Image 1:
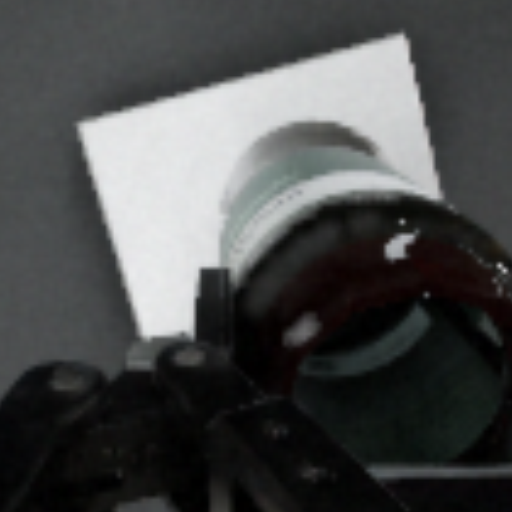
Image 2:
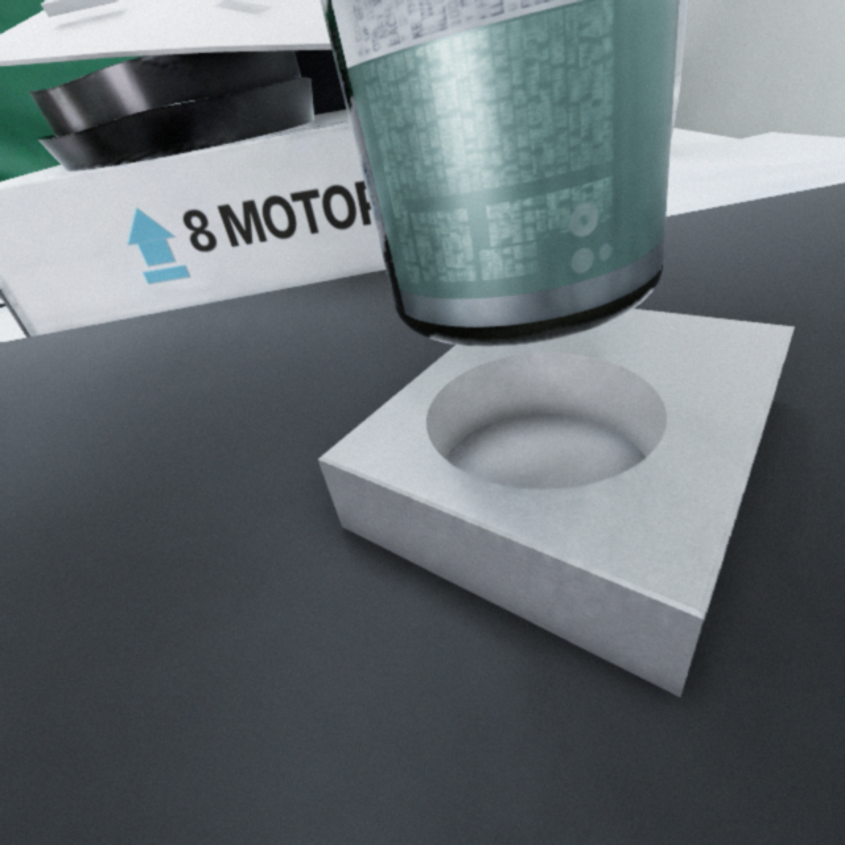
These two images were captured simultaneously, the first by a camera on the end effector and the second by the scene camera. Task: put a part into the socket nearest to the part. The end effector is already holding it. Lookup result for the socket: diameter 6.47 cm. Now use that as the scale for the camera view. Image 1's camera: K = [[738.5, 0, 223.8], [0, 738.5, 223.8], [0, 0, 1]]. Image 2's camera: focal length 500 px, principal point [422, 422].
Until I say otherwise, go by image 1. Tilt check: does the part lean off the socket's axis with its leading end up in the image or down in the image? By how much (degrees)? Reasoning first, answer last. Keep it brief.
Leading end at [321, 246]
50 mm back along its center line: [349, 298]
If it were straight, that would be at [346, 287]
The difference has a component of 10.6 px down in the image
At about 3.95 px/mm, that's 10.6 / 3.95 = 2.7 mm
Its rear end leans asin(2.7 / 50) = 3° that way, so its leading end points up in the image
Final answer: Up, 3°

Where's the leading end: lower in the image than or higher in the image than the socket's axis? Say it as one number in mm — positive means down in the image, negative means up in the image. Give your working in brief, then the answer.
Leading end at [321, 246], socket at [312, 212]
Gap along the axis ≈ 32.2 mm
Pushed straight in, it lands at [309, 227]
Its miss has a component of 15.4 px down in the image
Scale that way ≈ 2.78 px/mm
Offset = 15.4 / 2.78 = 5.5 mm
Final answer: 5.5
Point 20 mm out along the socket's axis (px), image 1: [319, 221]
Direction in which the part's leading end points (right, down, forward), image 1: [-0.01, -0.23, 0.97]
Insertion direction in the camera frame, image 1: [0.00, -0.17, 0.98]
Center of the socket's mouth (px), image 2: [539, 408]
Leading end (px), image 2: [522, 295]
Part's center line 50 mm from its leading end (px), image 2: [498, 55]
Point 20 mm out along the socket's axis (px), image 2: [538, 345]
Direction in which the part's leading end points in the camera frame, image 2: [0.20, 0.81, 0.54]
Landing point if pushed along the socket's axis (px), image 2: [526, 400]

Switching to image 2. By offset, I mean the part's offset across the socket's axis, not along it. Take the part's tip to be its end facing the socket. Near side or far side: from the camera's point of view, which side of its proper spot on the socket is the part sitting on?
Far side

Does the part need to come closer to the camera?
Yes.
